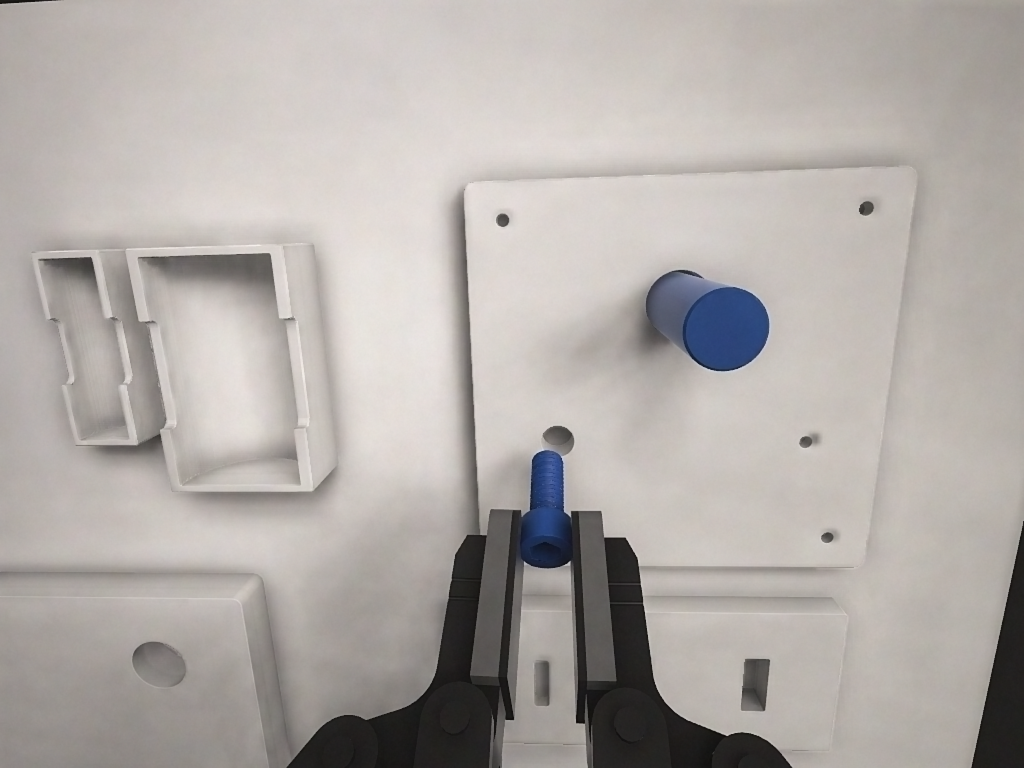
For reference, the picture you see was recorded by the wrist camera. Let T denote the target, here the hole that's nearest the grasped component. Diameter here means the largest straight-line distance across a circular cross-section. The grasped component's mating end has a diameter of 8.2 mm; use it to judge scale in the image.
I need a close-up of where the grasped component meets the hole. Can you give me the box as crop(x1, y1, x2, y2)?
crop(480, 410, 640, 570)
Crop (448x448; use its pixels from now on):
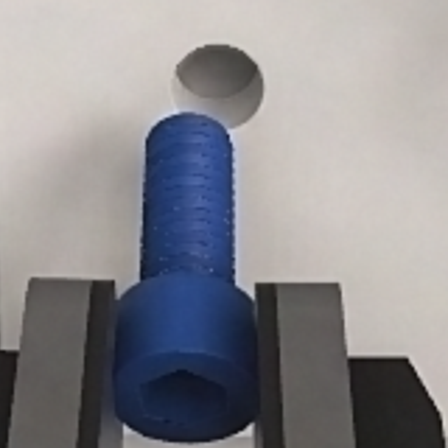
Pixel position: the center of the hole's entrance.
[217, 88]
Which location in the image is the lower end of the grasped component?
[189, 143]
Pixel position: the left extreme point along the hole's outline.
[171, 89]
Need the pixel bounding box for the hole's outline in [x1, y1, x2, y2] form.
[172, 45, 262, 131]
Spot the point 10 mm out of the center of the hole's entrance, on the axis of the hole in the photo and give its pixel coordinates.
[219, 125]
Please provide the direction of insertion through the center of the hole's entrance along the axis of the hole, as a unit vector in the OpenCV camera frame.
[0.06, -0.25, 0.97]
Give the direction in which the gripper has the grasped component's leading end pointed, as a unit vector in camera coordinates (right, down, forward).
[0.06, -0.63, 0.78]
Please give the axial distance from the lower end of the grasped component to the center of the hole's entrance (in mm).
10 mm
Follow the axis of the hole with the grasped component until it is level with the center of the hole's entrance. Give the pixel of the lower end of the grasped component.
[189, 104]
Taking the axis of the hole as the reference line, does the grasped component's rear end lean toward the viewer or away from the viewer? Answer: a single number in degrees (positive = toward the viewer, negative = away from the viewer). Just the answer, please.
-24
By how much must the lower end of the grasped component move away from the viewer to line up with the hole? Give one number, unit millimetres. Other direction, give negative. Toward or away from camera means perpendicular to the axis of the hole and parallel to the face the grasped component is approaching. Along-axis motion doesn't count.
-2
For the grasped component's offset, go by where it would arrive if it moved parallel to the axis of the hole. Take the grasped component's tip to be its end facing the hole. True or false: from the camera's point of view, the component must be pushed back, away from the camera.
False
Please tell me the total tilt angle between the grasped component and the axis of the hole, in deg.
25°
